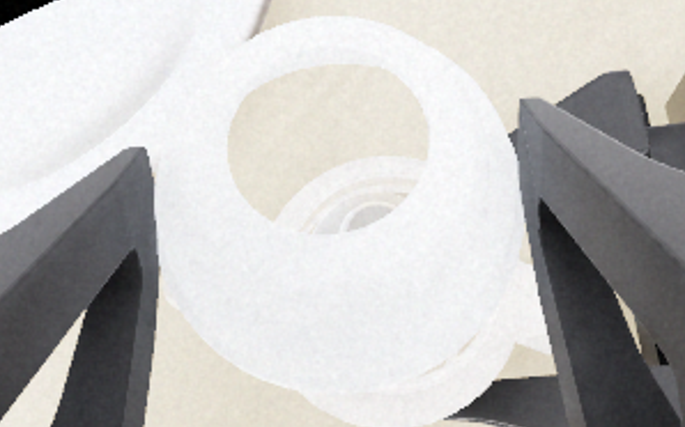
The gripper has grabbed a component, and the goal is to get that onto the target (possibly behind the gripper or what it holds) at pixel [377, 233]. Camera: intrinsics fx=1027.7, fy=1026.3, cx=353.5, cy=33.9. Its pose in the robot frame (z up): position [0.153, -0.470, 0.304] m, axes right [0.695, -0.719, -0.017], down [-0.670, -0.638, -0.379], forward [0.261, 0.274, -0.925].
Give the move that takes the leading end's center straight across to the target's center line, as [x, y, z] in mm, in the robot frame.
[3.4, -4.3, 0.0]
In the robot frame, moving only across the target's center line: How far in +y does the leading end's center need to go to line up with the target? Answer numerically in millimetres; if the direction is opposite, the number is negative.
-4.3
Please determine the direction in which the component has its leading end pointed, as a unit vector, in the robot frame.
[-0.08, -0.12, -0.99]
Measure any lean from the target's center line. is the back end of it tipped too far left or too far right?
left
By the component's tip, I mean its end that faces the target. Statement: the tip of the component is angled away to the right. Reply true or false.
true
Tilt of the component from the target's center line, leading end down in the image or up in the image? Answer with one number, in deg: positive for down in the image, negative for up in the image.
+8
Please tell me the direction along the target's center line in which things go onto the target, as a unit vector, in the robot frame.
[0.00, 0.00, -1.00]
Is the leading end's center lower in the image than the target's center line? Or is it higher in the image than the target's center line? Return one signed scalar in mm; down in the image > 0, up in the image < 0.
-0.5
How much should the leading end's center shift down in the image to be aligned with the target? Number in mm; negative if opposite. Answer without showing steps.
+0.5
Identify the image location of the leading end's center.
[339, 206]
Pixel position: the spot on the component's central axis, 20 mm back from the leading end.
[329, 148]
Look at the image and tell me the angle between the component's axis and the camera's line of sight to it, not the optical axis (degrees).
21°
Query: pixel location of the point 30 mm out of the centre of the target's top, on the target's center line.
[378, 187]
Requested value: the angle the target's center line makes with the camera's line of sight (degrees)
11°
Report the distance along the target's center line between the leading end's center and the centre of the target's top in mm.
Can't tell exactly from nearly end-on: roughly 6 to 24 mm. A look from the side would settle it.
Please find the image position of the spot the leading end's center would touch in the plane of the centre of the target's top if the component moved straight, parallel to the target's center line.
[342, 230]
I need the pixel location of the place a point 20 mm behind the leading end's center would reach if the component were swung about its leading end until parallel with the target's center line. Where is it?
[334, 170]
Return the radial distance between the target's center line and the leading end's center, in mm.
5.5 mm
